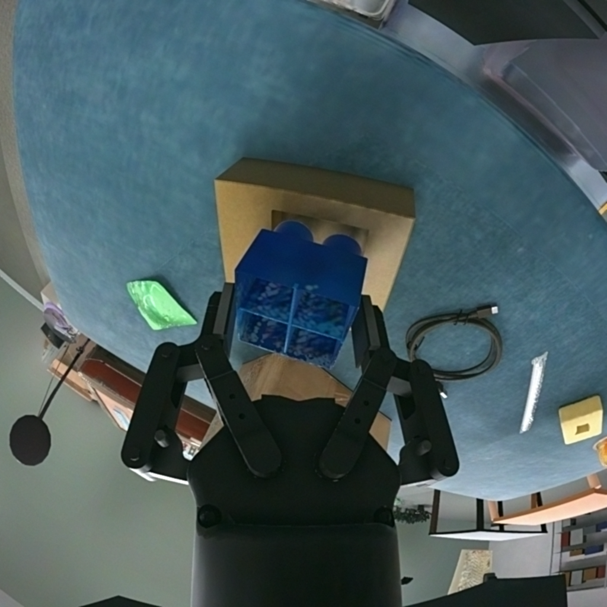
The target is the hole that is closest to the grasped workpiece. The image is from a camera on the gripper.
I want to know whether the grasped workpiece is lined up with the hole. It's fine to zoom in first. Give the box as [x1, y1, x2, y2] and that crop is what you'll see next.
[210, 150, 420, 360]
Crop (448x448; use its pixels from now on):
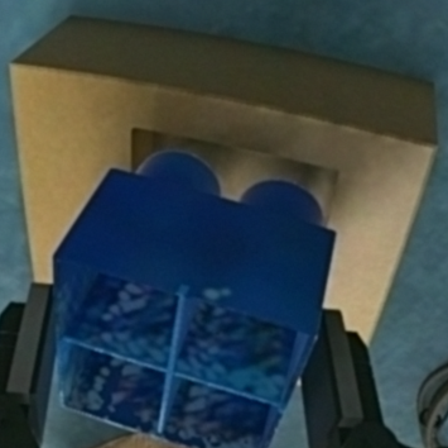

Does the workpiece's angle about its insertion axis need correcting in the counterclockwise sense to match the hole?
Yes.

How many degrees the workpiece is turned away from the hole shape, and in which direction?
4.3° clockwise

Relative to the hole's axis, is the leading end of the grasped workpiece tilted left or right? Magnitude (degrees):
left, 0.5 degrees

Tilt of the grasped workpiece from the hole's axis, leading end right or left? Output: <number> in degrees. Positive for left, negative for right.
0.5

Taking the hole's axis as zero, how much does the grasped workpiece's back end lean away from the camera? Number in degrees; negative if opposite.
1.2

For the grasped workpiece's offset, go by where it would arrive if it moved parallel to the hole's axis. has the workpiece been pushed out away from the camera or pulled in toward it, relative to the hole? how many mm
pulled in toward the camera, 7 mm

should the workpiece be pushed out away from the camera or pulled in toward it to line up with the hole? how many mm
pushed out away from the camera, 7 mm
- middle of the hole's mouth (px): [223, 231]
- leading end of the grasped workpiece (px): [222, 236]
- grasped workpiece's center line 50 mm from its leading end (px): [177, 351]
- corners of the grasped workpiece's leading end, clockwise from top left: [145, 138], [333, 191], [288, 321], [132, 274]
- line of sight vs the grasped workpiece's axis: 41.0 degrees
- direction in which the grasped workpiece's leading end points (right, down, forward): [0.27, -0.71, 0.65]
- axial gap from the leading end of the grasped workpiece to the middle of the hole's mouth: 11 mm
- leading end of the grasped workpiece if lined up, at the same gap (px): [215, 250]
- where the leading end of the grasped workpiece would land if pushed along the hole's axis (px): [230, 217]
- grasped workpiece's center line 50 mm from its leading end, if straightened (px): [176, 348]
